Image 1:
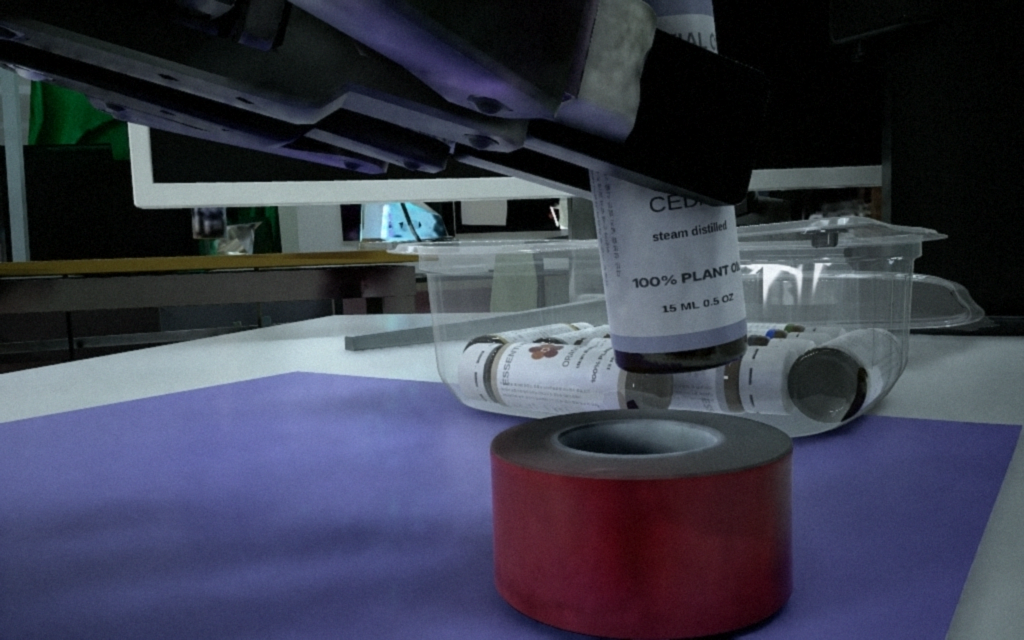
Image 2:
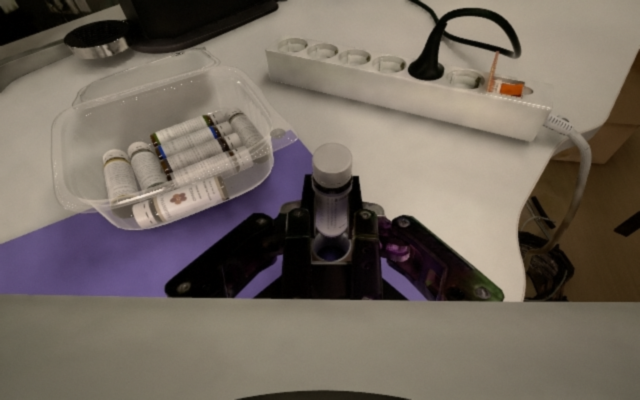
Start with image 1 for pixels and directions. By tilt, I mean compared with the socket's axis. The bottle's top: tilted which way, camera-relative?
Toward the camera.
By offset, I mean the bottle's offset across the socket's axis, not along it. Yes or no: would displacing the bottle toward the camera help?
Yes
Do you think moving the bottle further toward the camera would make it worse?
No
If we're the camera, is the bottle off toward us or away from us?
away from us
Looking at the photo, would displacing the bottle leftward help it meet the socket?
Yes
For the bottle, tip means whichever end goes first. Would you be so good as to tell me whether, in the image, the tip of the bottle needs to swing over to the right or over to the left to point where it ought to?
It needs to swing 6° over to the left.
